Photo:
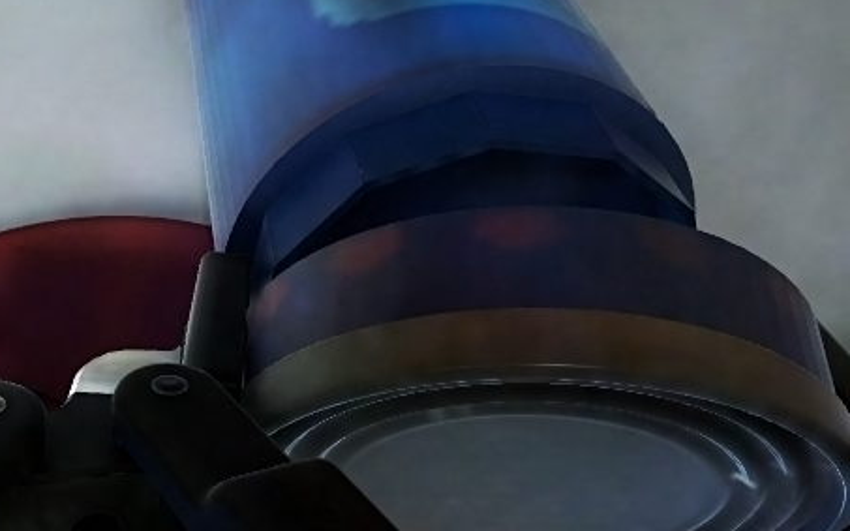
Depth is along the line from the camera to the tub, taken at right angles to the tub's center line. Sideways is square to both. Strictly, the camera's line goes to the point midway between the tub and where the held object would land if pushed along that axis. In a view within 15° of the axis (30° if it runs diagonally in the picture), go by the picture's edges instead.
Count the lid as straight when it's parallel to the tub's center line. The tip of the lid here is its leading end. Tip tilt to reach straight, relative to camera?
10° away from the camera.
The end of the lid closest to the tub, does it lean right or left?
It leans right.
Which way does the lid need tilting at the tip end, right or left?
Left
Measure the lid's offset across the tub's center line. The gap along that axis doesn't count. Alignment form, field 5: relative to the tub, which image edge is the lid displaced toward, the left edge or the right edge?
Right edge
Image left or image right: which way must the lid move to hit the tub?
Image left
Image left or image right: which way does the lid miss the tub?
Image right
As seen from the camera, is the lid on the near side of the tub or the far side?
near
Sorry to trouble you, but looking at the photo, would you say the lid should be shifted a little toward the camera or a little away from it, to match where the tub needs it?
away
